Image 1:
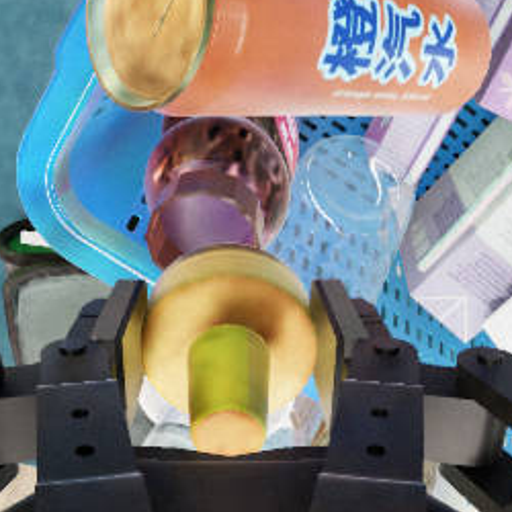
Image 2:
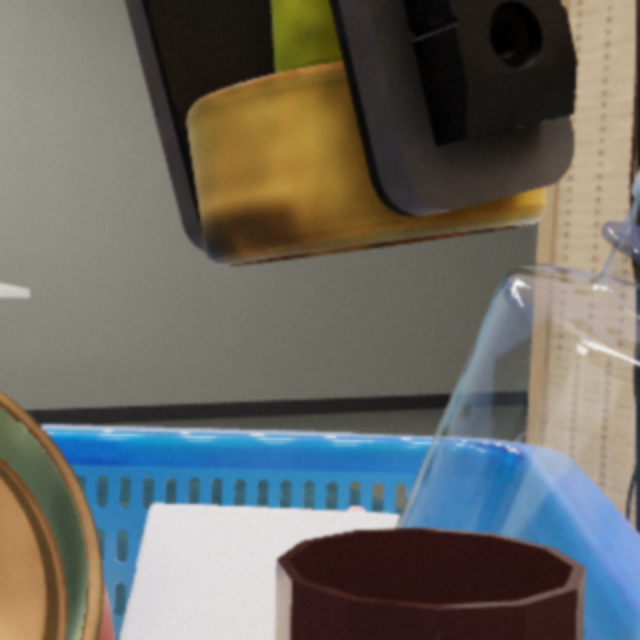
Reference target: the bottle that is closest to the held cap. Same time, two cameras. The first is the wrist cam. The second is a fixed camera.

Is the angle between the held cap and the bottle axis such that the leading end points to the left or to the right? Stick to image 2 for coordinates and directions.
right

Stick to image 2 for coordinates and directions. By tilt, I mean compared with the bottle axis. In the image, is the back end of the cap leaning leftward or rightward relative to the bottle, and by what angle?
Leftward, 9°

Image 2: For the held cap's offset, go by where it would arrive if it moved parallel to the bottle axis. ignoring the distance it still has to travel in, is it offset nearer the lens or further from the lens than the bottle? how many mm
further from the lens, 9.5 mm

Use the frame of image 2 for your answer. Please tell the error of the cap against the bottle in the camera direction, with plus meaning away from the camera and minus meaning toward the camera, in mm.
+9.5 mm

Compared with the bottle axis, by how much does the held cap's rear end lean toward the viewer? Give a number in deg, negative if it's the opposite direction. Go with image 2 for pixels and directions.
-1

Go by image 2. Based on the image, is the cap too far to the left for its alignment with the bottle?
Yes

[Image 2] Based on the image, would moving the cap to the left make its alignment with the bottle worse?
Yes

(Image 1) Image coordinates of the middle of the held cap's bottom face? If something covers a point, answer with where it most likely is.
(228, 314)

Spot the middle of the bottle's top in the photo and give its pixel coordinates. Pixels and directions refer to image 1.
(201, 242)

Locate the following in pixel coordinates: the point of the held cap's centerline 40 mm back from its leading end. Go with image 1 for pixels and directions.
(228, 413)

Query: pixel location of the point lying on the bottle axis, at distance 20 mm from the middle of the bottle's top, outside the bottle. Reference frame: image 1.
(191, 279)

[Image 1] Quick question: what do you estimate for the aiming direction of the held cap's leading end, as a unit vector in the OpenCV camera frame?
[0.02, -0.34, 0.94]

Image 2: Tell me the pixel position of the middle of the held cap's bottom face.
(377, 245)

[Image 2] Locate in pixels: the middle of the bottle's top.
(431, 562)

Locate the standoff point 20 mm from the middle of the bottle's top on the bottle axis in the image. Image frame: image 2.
(436, 389)

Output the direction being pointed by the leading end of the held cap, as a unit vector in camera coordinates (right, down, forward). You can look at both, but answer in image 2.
[0.14, 0.99, 0.05]

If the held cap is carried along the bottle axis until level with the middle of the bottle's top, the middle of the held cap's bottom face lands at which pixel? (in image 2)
(370, 541)

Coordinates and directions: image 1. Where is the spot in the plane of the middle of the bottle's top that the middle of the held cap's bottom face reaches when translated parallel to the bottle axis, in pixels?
(241, 242)

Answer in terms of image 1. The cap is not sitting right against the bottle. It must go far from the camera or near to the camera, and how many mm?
Far from the camera, by 3.0 mm.

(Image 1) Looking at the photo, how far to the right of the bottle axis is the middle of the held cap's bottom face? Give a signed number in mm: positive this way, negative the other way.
11.5

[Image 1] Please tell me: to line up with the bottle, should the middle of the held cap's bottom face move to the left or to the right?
left
